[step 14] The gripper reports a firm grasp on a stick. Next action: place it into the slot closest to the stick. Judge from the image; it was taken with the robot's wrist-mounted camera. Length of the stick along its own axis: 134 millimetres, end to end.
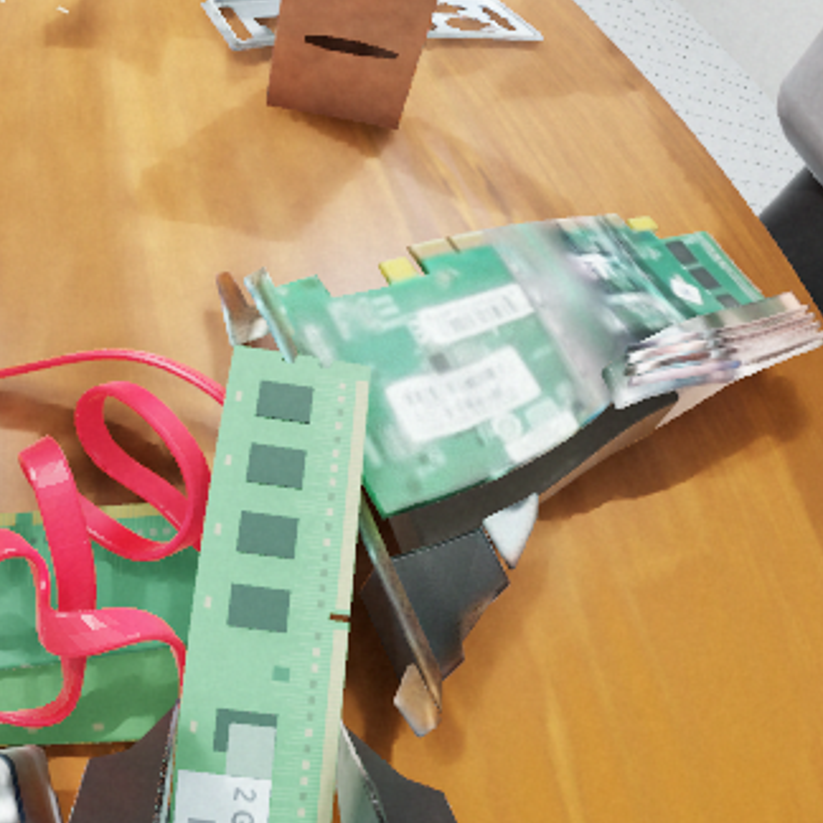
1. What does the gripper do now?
Tilt the stick's rear end 5° towards the camera, pivoting on its leading end. Then slide it straight in.
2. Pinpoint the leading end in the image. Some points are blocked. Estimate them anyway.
(302, 356)
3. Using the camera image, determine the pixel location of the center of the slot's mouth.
(351, 47)
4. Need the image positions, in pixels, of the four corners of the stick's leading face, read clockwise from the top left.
(234, 343), (370, 366), (369, 369), (234, 346)
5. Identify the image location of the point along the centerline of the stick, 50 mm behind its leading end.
(271, 584)
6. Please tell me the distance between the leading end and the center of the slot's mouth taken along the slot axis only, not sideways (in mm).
136 mm
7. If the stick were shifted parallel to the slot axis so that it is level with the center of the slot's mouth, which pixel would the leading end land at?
(353, 47)
